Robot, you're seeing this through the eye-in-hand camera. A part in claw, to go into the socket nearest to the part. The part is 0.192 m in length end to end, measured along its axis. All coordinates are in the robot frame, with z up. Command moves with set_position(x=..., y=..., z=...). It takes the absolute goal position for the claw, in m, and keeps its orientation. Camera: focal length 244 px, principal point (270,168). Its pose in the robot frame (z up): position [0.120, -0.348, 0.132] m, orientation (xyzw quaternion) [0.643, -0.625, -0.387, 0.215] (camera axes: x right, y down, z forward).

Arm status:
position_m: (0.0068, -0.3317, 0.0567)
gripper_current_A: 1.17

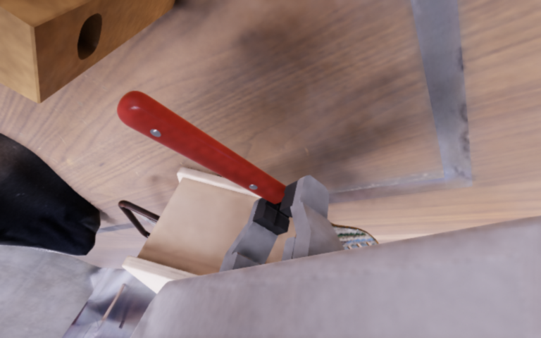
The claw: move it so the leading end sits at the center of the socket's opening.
set_position(x=0.0270, y=-0.3274, z=0.0497)
